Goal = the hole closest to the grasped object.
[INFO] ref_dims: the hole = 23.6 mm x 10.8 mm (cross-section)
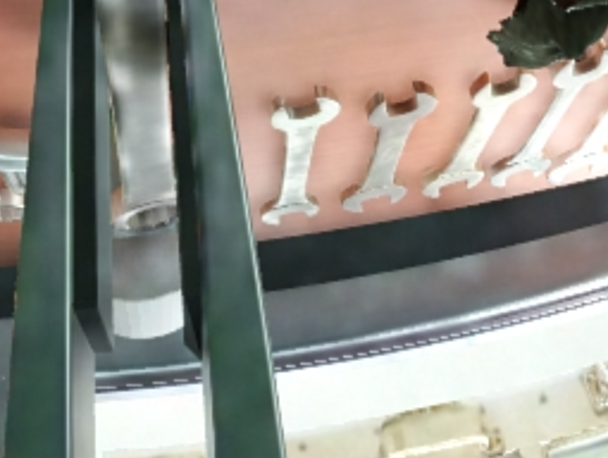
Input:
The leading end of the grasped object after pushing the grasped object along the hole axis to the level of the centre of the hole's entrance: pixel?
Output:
(151, 224)
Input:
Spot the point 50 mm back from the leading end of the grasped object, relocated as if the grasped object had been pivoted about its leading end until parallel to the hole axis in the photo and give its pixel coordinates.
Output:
(145, 134)
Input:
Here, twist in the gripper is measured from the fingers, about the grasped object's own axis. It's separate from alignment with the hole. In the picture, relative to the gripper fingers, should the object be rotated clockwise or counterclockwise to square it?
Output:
It should be rotated clockwise.
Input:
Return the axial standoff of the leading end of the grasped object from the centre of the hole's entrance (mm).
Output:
5 mm
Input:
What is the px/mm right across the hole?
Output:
4.0
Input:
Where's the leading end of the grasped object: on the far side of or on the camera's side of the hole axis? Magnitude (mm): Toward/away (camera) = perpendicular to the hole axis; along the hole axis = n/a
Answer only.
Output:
Camera's side, 3 mm
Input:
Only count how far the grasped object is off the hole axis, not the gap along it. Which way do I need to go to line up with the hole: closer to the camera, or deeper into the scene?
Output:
Deeper into the scene.
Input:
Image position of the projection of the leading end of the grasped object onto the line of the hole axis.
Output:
(134, 210)
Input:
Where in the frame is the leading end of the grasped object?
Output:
(151, 218)
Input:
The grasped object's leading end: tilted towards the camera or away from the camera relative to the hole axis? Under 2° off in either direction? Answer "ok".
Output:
ok
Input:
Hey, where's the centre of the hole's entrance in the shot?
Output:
(134, 216)
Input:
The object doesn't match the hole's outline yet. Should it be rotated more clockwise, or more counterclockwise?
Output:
It should be rotated more clockwise.
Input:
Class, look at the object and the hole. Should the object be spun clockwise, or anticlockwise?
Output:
clockwise
